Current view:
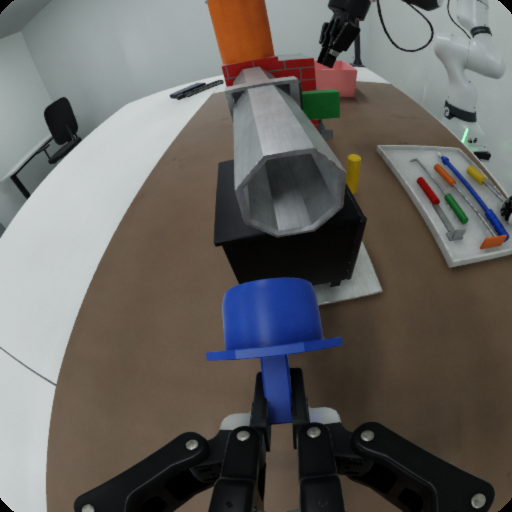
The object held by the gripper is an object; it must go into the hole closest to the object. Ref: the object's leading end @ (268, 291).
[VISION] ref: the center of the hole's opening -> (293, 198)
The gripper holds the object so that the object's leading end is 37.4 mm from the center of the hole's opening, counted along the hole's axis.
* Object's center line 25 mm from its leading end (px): (273, 339)
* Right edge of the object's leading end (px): (312, 284)
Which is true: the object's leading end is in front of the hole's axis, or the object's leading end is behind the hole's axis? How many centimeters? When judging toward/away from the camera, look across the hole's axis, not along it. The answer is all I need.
2.59 cm behind
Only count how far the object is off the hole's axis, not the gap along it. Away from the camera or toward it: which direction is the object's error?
Away from the camera.
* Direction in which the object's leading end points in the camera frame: [-0.10, -0.91, 0.39]
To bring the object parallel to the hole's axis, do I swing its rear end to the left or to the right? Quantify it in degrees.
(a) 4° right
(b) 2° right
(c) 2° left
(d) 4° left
b
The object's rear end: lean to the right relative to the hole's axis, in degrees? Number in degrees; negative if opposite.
-2
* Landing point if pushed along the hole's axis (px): (261, 237)
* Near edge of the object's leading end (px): (261, 279)
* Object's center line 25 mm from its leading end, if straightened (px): (273, 337)
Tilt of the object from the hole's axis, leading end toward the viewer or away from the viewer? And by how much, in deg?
14° toward
